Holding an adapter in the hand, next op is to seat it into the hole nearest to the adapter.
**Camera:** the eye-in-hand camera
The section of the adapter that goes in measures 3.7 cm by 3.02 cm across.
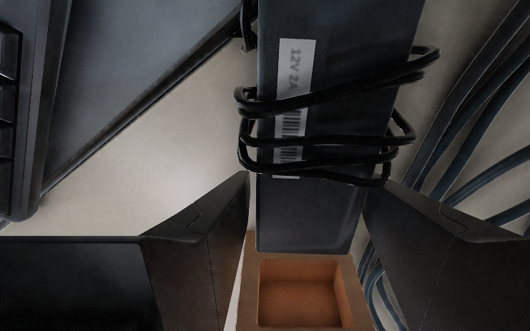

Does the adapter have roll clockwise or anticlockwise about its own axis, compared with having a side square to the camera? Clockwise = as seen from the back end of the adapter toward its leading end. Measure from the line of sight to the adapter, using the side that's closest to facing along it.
anticlockwise

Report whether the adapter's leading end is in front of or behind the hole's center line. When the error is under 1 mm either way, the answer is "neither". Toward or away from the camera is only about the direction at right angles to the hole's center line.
behind

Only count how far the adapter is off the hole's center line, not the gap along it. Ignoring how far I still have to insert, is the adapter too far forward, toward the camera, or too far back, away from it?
It's too far back.

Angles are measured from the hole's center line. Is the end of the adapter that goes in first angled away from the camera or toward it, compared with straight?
away

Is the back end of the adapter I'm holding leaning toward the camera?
Yes.

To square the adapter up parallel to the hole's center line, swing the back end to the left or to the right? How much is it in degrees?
2 degrees left

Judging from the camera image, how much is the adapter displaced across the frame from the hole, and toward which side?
4.2 mm toward the left

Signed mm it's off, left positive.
4.2 mm

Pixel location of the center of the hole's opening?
x=301, y=289

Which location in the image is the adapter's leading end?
x=299, y=227

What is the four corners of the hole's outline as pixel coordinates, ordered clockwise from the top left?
x=259, y=258, x=337, y=259, x=355, y=327, x=256, y=326

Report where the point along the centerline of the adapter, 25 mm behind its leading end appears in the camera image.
x=305, y=181

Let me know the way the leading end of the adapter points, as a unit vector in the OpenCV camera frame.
[-0.04, 0.84, 0.54]

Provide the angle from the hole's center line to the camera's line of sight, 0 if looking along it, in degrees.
35

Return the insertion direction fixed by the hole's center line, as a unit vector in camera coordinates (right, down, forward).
[-0.02, 0.86, 0.50]

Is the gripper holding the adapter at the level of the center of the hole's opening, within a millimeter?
no

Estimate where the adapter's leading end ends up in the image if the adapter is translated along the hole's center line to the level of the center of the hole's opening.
x=295, y=268

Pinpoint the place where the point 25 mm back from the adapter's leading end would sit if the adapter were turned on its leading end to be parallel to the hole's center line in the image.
x=304, y=179

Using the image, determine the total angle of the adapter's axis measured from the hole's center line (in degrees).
3
